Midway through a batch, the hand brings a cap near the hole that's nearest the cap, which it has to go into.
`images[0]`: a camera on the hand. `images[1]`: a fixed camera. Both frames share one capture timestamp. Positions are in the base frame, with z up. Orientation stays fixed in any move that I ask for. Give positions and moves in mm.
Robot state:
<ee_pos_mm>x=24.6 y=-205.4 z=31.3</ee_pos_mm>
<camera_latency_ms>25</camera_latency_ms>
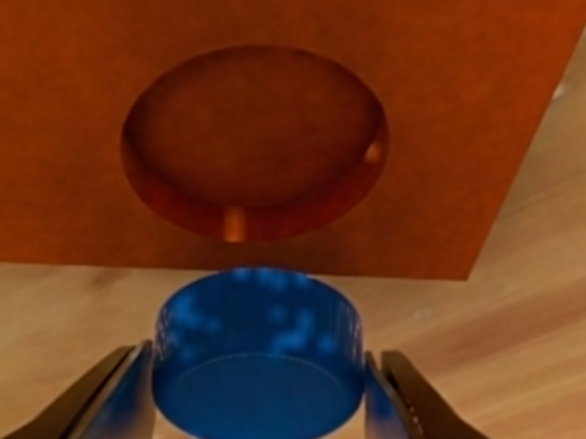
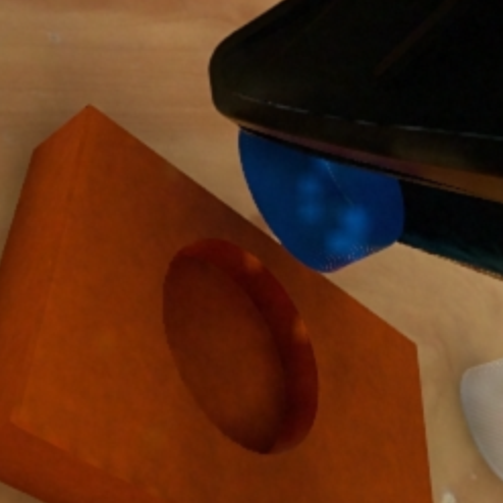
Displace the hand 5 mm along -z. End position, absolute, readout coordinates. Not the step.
x=24.6 y=-205.4 z=26.3
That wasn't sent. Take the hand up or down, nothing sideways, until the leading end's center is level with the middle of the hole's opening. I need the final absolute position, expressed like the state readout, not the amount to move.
x=24.6 y=-205.4 z=18.8
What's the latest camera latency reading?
25 ms
